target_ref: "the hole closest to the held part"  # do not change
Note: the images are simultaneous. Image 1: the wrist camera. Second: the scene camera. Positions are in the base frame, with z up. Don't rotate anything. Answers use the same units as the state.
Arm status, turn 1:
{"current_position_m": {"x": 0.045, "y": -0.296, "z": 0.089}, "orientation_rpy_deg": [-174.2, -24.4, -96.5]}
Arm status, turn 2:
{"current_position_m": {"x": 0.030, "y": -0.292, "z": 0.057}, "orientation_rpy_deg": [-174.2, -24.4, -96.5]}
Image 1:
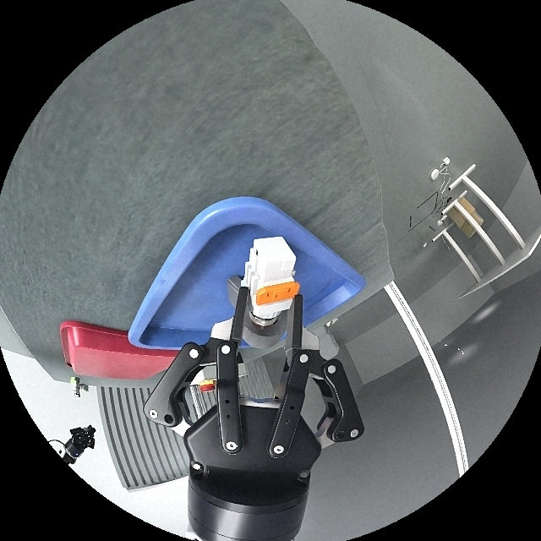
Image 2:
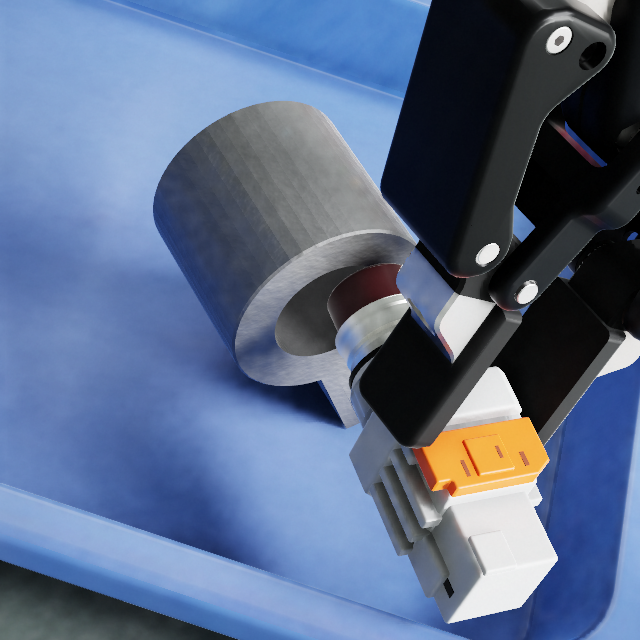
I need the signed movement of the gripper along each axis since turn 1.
{"x": -0.015, "y": 0.004, "z": -0.032}

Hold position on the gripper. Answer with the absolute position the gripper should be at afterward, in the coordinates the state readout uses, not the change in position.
{"x": 0.030, "y": -0.292, "z": 0.057}
